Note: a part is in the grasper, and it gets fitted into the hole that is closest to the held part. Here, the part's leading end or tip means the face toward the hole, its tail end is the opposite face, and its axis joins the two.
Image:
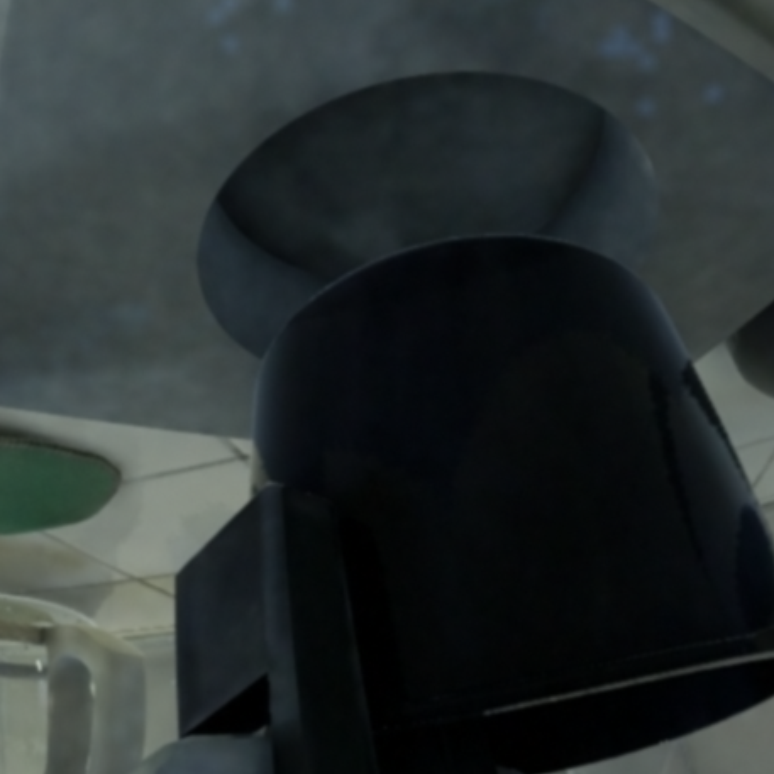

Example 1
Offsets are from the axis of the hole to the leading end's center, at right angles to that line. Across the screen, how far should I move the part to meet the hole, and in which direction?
1 mm to the left
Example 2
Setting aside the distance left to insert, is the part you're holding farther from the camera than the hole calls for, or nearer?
Farther
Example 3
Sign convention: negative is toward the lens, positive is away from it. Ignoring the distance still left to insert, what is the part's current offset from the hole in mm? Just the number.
13
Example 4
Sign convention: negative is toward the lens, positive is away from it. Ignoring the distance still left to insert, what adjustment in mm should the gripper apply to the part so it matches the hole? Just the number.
-13
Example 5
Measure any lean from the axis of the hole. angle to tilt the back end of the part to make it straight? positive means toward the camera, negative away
-8°
